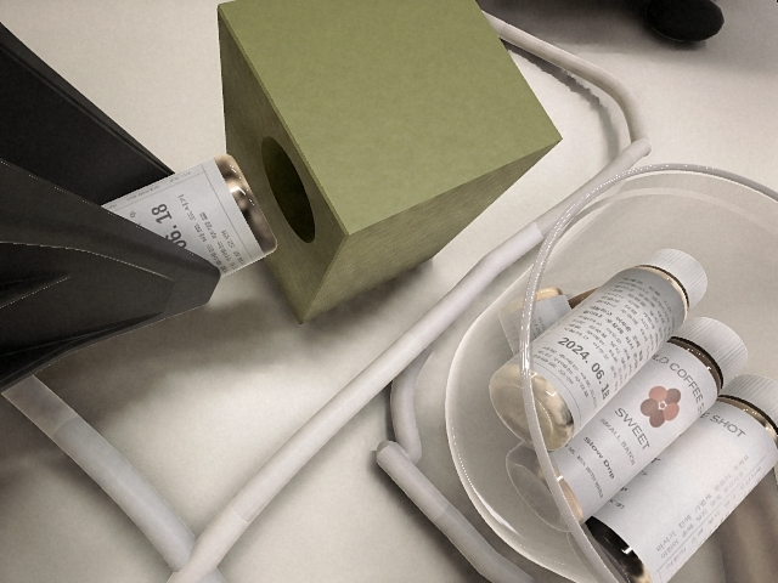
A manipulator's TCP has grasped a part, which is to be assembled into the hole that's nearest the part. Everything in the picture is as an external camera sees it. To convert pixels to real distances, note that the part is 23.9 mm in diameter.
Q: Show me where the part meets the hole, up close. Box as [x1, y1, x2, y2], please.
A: [130, 100, 370, 340]
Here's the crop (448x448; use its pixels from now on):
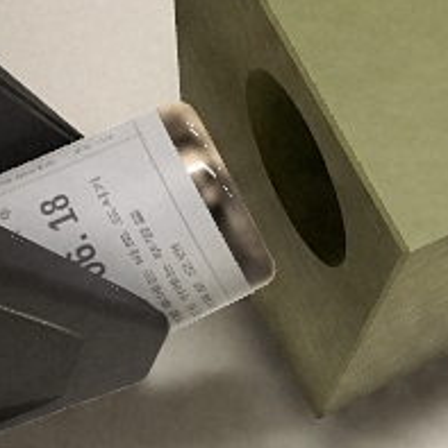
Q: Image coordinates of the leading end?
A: (235, 189)
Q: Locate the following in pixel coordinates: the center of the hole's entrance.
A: (294, 171)
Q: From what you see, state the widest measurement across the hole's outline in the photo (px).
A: 216
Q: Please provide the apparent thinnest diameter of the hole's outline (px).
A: 58
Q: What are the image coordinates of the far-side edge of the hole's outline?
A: (270, 180)
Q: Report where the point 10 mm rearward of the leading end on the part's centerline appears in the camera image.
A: (157, 224)
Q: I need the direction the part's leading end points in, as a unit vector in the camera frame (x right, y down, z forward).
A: [0.87, -0.46, 0.17]
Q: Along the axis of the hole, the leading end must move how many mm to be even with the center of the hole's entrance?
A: 6 mm
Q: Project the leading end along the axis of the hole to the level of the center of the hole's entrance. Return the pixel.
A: (283, 170)
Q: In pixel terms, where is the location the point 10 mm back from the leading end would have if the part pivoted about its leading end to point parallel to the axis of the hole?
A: (155, 219)
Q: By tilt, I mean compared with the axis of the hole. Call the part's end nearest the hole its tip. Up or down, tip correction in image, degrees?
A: Down 3°
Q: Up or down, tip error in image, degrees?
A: Up 3°
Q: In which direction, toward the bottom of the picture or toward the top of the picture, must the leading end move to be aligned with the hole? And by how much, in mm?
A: 1 mm down
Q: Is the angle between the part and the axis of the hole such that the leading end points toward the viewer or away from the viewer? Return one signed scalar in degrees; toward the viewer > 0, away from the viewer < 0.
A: 11
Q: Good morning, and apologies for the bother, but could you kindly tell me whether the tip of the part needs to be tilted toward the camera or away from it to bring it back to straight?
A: Away
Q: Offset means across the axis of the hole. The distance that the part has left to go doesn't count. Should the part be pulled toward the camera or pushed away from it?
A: pulled
